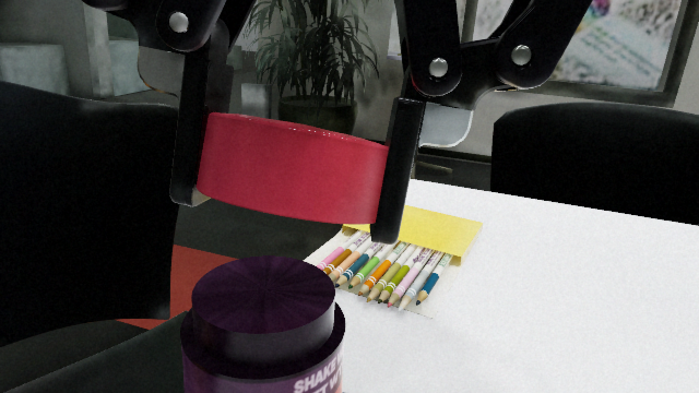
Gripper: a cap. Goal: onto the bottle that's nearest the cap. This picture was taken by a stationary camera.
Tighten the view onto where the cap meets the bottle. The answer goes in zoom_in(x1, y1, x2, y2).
zoom_in(140, 20, 500, 380)
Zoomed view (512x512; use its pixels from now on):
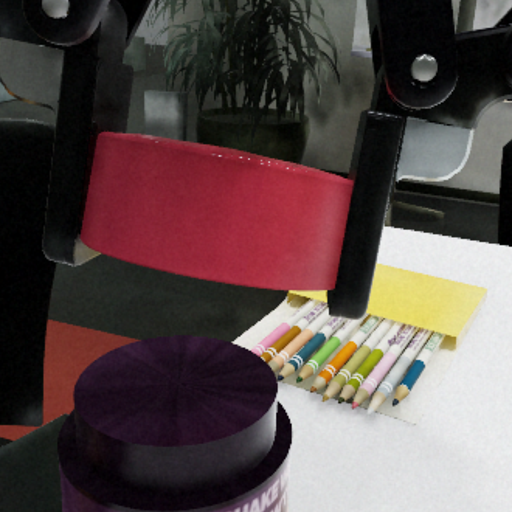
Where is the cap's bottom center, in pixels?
(213, 260)
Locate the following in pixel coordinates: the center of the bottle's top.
(178, 383)
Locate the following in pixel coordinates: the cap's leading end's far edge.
(205, 244)
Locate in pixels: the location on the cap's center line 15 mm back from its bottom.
(227, 183)
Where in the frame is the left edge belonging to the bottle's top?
(73, 386)
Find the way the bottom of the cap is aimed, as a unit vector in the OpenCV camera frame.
[-0.19, 0.98, 0.10]
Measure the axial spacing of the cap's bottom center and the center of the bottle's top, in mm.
29.3
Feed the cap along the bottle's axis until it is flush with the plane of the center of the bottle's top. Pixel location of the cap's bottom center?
(211, 390)
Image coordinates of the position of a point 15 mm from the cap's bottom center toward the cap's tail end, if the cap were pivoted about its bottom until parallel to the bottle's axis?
(214, 184)
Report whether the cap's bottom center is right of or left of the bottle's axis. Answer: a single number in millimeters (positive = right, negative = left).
6.9
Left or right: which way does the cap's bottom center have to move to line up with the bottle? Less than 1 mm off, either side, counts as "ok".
Left
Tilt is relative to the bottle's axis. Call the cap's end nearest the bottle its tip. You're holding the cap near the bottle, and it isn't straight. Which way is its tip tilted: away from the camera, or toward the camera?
toward
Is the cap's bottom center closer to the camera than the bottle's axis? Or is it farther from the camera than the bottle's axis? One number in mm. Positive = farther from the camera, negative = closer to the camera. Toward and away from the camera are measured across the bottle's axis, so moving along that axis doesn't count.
-3.0
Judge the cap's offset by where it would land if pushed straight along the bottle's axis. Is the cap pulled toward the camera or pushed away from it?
pulled
